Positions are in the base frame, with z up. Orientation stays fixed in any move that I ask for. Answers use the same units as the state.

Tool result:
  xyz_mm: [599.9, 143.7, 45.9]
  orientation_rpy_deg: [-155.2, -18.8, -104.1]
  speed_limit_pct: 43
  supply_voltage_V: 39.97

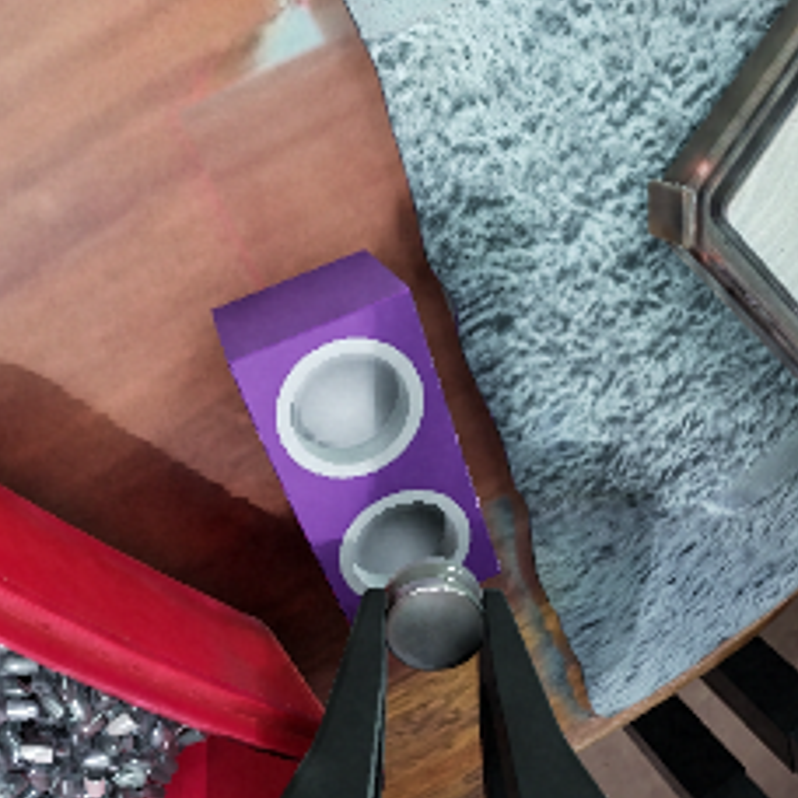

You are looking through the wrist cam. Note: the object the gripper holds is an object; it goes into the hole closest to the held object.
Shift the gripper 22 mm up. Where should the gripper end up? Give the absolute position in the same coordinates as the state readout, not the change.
[599.9, 143.7, 67.9]
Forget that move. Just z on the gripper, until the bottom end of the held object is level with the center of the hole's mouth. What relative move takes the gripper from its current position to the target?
[0.0, 0.0, -15.4]
